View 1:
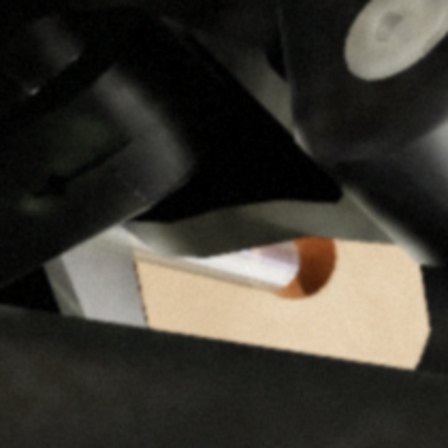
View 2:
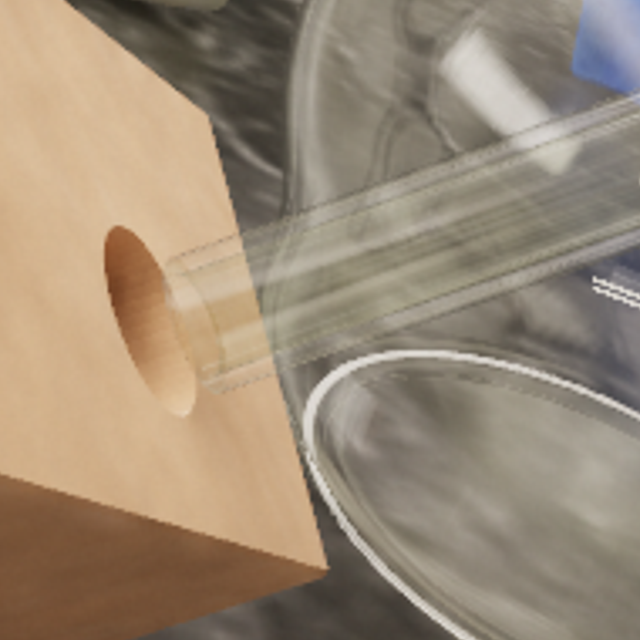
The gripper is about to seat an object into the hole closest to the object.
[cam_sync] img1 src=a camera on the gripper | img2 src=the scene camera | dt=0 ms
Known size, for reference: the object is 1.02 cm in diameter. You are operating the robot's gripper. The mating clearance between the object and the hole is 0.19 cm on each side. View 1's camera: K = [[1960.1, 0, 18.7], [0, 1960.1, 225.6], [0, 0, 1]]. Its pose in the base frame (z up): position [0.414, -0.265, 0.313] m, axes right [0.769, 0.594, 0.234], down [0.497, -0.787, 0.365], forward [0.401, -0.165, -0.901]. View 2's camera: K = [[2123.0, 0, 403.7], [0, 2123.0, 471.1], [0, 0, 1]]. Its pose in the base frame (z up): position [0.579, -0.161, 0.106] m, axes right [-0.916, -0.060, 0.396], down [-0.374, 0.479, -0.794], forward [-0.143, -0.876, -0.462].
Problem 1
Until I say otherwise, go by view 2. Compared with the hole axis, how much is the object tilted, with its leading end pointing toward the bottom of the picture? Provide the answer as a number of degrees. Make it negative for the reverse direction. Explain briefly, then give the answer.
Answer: Leading end at (193, 326)
20 mm back along its center line: (454, 234)
If it were straight, that would be at (454, 232)
The difference has a component of 1.5 px toward the bottom of the picture
At about 14.59 px/mm, that's 1.5 / 14.59 = 0.1 mm
Its back end leans asin(0.1 / 20) = 0° that way
Final answer: 0

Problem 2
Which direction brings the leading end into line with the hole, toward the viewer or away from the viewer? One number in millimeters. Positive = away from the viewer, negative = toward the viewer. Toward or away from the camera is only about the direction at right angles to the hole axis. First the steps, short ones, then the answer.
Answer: View 2: leading end at (193, 326), hole at (151, 320)
View 1: leading end at (269, 260), hole at (293, 256)
Let g be the gap along the axis, d the offset away from view 2's camera, and s the offset downward in view 2
s ≈ 1.4 mm
In view 2 it looks 2.6 mm out along the axis: 0.95 g + 0.32 d = 2.6
In view 1 it looks 1.6 mm across the axis (down is positive): 0.74 d - 0.67 s = 1.6
Solving: g = 1.6 mm, d = 3.4 mm
Final answer: -3.4

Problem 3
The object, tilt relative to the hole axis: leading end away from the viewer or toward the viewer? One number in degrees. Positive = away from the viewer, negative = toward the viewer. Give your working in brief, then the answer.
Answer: If it were straight, the object would be seen about 73° from end-on
It's seen about 72° from end-on
Its back end leans 73 - 72 = 1° toward the viewer, so its leading end points away from the viewer
Final answer: 1
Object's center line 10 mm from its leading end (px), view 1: (253, 255)
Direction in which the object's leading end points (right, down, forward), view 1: [0.37, 0.09, 0.93]
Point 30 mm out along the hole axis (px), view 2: (556, 174)
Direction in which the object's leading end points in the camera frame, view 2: [-0.92, 0.30, 0.23]
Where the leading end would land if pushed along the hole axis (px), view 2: (172, 333)
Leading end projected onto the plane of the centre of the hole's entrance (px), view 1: (271, 260)
